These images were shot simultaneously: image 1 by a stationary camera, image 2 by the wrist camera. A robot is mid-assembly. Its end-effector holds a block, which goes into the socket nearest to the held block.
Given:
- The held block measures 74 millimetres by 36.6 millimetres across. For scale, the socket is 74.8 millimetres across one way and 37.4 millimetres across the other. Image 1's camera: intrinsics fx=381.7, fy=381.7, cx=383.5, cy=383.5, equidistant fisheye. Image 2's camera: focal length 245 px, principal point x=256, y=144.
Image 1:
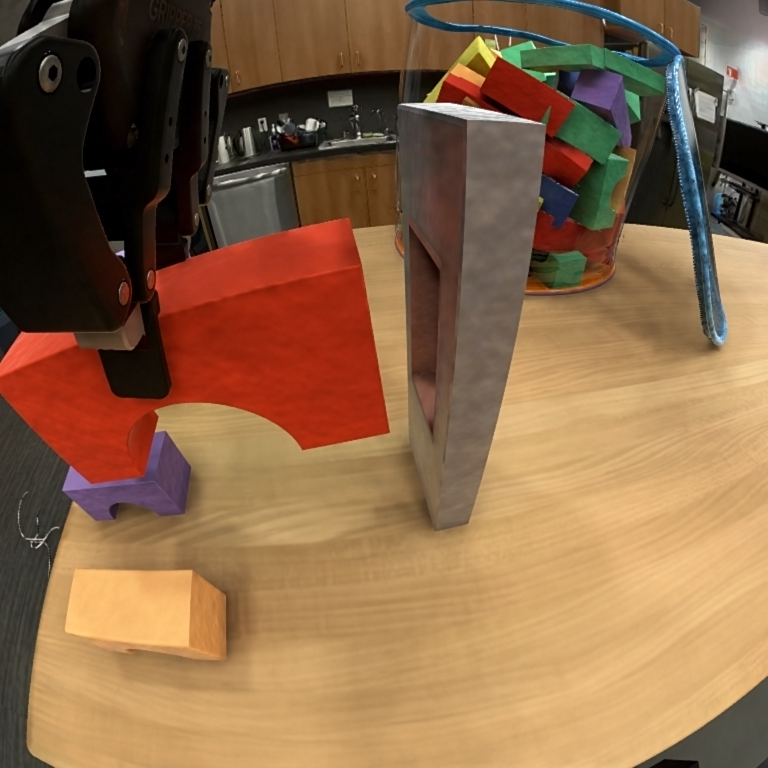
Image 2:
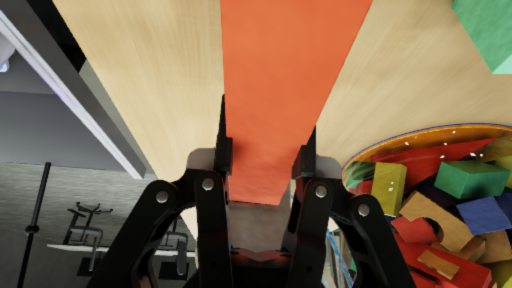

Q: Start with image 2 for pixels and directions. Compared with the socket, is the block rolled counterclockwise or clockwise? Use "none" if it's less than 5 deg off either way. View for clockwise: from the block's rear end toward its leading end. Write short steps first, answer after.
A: Across its leading end, its midline runs from x=235, y=156 to x=280, y=161
Matched to the socket, that would run from x=235, y=156 to x=280, y=160
So it's rolled about 1° clockwise
Answer: none

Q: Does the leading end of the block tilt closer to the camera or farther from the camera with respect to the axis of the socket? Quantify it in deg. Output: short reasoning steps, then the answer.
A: Leading end at x=257, y=158
50 mm back along its center line: x=264, y=121
If it were straight, that would be at x=263, y=124
The difference has a component of 3.6 px farther from the camera
At about 1.28 px/mm, that's 3.6 / 1.28 = 2.8 mm
Its rear end leans asin(2.8 / 50) = 3° that way, so its leading end points closer to the camera
Answer: 3 deg closer

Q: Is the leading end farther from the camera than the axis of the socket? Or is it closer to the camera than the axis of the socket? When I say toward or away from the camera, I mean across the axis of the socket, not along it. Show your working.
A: Image 2: leading end at x=257, y=158, socket at x=257, y=162
Image 1: leading end at x=370, y=331, socket at x=422, y=336
Let g be the gap along the axis, d the offset away from image 2's camera, and s the offset to the right in image 2
s ≈ 0.0 mm
In image 2 it looks 2.8 mm out along the axis: 0.43 g + 0.9 d = 2.8
In image 1 it looks 17.9 mm out along the axis: 0.98 g + 0.14 d + 0.15 s = 17.9
Solving: g = 19.1 mm, d = -6.0 mm
Answer: closer

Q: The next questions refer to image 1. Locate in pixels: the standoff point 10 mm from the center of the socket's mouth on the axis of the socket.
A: x=396, y=340

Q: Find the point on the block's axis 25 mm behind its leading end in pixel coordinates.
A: x=302, y=346

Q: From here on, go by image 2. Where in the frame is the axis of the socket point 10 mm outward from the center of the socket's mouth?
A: x=258, y=157

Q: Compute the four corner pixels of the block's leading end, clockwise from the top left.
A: x=240, y=120, x=281, y=125, x=278, y=205, x=229, y=200

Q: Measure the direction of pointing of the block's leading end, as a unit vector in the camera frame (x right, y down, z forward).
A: [-0.08, 0.54, 0.84]

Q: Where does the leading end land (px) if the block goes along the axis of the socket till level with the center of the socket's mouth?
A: x=256, y=168

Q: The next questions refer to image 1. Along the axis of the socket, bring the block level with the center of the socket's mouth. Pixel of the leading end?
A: x=422, y=323

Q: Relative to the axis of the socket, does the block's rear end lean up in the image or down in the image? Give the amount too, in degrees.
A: 2 deg down
